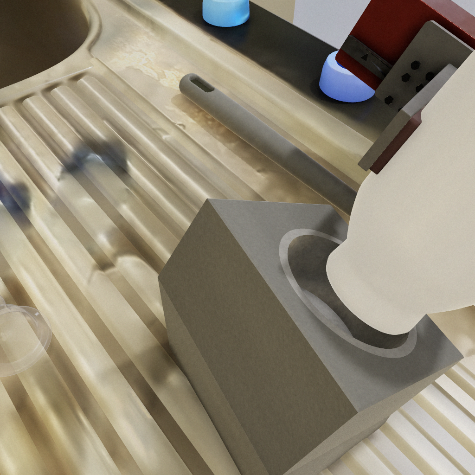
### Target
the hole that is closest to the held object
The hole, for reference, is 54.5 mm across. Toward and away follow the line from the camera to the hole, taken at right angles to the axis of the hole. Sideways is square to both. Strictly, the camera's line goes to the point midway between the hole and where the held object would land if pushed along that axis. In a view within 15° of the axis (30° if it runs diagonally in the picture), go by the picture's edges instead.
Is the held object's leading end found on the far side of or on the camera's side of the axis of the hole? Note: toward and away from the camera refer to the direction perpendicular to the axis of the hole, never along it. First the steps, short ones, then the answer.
Leading end at (367, 292), hole at (349, 286)
Gap along the axis ≈ 6.5 mm
Pushed straight in, it lands at (355, 304)
Its miss has a component of 8.6 px towards the camera
Scale that way ≈ 1.27 px/mm
Offset = 8.6 / 1.27 = 6.8 mm
=> camera's side

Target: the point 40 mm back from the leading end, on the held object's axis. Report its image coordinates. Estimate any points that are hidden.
(451, 211)

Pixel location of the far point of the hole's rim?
(370, 266)

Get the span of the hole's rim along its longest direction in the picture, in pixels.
152 px

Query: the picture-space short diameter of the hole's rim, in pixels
68 px

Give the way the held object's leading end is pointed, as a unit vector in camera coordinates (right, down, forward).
[-0.51, 0.69, 0.52]

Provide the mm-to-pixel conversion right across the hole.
2.8

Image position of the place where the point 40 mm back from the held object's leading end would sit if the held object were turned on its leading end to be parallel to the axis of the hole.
(449, 209)
